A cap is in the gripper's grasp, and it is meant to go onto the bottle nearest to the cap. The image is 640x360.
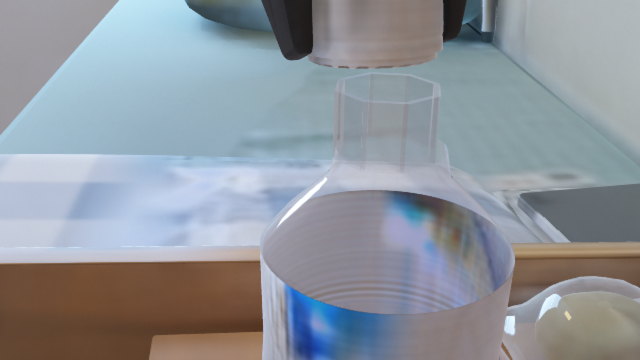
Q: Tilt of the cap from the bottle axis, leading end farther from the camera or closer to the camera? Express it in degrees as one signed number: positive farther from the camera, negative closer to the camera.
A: -7
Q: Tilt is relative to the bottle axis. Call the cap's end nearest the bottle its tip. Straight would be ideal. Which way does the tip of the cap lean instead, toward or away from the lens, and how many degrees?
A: Toward the lens, 7°
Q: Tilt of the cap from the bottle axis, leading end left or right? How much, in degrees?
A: right, 3 deg
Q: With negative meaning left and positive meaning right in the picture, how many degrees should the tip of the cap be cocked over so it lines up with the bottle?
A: -3°
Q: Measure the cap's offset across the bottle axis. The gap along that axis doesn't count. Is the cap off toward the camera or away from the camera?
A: toward the camera
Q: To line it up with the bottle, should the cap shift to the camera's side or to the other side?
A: the other side
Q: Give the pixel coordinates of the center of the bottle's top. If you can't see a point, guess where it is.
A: (388,87)
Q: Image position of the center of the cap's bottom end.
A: (372,59)
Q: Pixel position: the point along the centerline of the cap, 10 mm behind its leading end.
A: (371,11)
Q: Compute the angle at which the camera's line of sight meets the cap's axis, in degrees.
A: 82 deg
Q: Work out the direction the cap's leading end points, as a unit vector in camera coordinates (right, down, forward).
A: [0.03, 0.95, 0.30]
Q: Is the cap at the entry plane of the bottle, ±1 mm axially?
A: no
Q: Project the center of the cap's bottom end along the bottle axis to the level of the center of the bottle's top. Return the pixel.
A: (370,89)
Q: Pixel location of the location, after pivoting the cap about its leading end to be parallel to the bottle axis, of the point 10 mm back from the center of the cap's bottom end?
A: (374,11)
